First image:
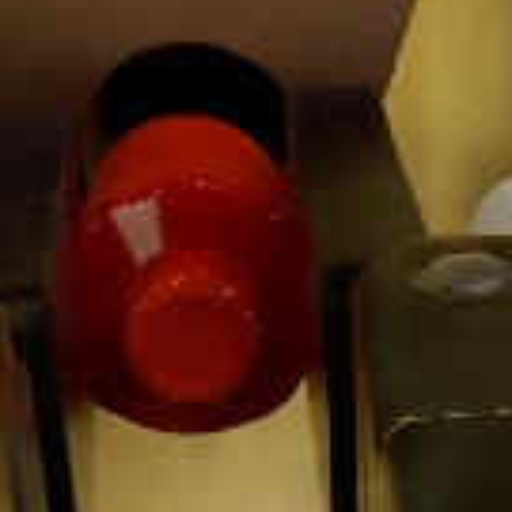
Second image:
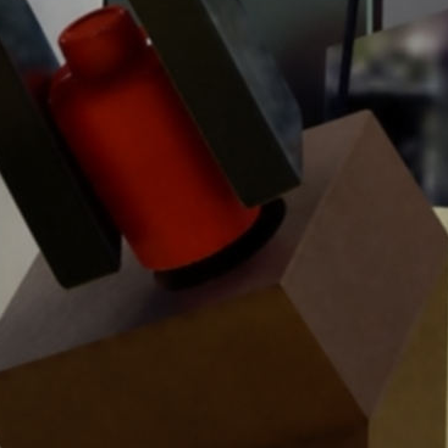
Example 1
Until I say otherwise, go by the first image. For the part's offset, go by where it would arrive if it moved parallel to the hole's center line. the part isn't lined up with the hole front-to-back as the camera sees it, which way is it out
back, away from the camera
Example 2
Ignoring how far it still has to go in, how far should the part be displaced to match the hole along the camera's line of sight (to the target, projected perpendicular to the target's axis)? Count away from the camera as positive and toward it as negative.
-3.7 mm
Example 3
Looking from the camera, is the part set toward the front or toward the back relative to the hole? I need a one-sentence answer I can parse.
It is set toward the back.
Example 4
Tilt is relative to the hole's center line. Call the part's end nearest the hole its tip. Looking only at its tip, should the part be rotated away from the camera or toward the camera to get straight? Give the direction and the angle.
Toward the camera, 4°
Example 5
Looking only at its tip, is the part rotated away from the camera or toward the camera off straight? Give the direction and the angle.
Away from the camera, 4°
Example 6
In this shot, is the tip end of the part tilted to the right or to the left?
It's tilted to the left.
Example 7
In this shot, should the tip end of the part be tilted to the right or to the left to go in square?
It should be tilted to the right.
